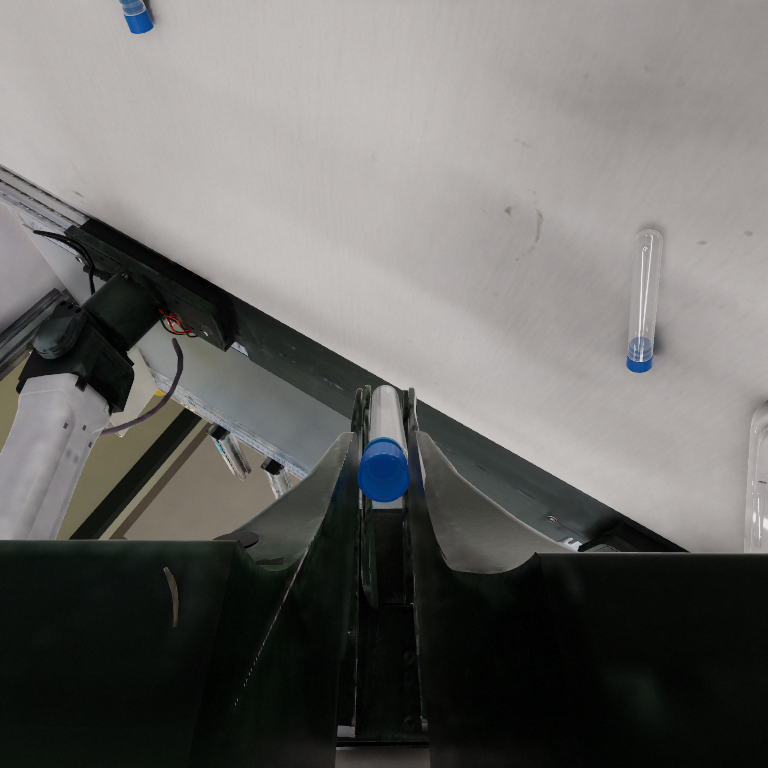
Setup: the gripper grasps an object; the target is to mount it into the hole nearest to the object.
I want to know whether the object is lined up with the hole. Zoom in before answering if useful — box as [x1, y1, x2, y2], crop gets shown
[330, 380, 460, 510]
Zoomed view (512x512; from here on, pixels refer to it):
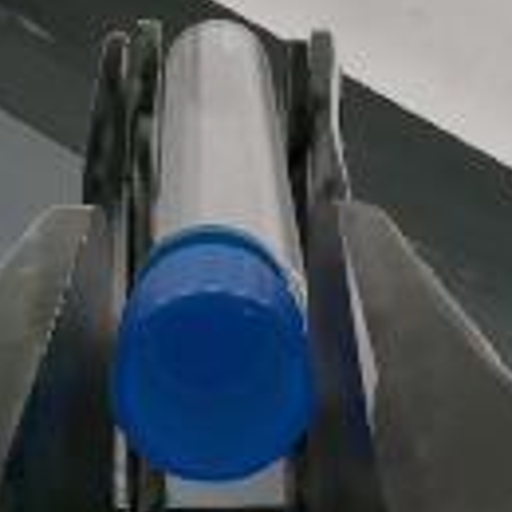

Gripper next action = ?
Move the object 1.5 mm right and 6.5 mm to the far side. Then push it straight in.

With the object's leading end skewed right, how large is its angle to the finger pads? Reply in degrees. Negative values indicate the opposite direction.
-1

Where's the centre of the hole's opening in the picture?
(232, 314)

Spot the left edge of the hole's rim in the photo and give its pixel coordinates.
(157, 318)

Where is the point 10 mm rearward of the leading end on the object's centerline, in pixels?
(211, 347)

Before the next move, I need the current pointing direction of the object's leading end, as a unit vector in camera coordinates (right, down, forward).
[-0.01, -0.24, 0.97]

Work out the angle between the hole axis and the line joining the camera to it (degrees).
22

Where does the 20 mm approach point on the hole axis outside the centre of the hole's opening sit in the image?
(239, 427)

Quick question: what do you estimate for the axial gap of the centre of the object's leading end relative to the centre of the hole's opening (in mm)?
11.5

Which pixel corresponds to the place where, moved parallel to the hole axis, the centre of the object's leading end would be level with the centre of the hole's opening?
(208, 235)

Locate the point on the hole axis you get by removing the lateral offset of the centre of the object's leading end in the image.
(236, 375)

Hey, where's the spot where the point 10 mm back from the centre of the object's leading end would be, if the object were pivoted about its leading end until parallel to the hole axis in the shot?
(212, 346)
